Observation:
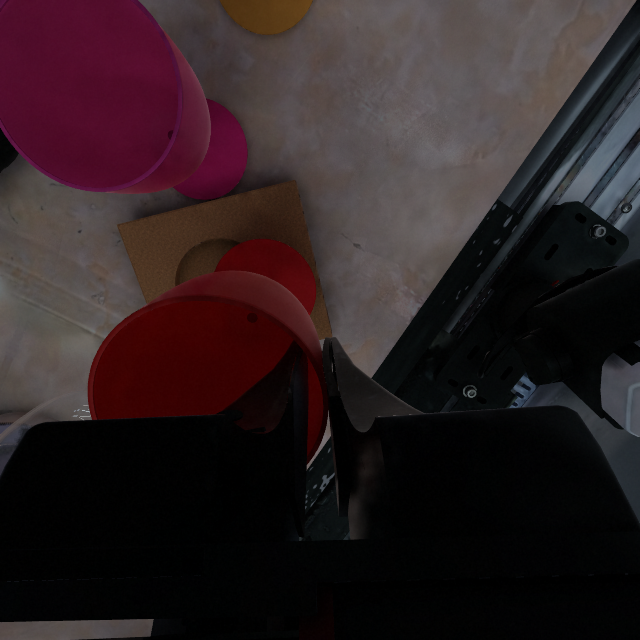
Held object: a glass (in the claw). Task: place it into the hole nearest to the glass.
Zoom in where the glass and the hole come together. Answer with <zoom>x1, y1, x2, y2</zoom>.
<zoom>70, 150, 360, 440</zoom>
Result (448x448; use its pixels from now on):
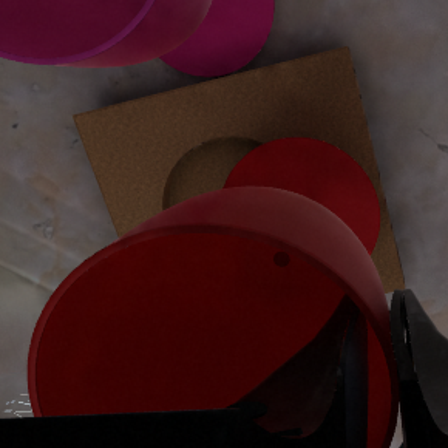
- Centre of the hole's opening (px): [237, 211]
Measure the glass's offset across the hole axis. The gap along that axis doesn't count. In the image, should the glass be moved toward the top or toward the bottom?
Bottom
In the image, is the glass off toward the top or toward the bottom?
Top
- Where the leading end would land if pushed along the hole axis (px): [308, 205]
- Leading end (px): [300, 217]
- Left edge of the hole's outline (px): [162, 212]
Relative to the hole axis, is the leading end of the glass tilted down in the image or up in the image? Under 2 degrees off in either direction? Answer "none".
Up
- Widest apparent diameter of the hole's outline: 152 px
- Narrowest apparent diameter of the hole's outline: 141 px
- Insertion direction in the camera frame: [-0.01, -0.28, 0.96]
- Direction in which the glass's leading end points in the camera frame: [-0.03, -0.32, 0.95]
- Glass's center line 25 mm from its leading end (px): [294, 231]
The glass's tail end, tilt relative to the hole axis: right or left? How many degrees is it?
1 degree right
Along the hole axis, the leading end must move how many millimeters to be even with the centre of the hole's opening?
Unclear at this size: about 5 to 38 mm. A closer look would help.
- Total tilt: 3 degrees
